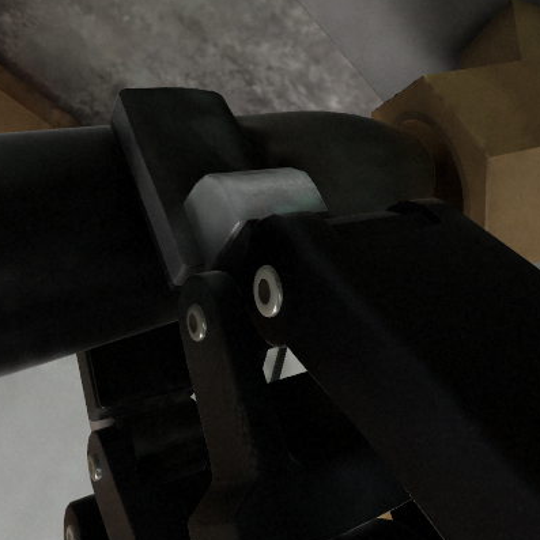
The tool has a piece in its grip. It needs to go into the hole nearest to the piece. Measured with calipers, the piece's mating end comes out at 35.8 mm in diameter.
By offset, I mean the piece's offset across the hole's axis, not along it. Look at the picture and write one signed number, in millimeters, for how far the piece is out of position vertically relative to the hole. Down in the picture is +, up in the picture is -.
-4.5 mm
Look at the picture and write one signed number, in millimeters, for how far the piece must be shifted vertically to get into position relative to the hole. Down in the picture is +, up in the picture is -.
+4.5 mm
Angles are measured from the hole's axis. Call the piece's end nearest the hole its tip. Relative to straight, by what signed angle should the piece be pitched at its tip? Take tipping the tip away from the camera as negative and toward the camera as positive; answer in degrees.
+20.2°
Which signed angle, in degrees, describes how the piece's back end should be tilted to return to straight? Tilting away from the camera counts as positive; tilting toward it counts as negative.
+20.2°
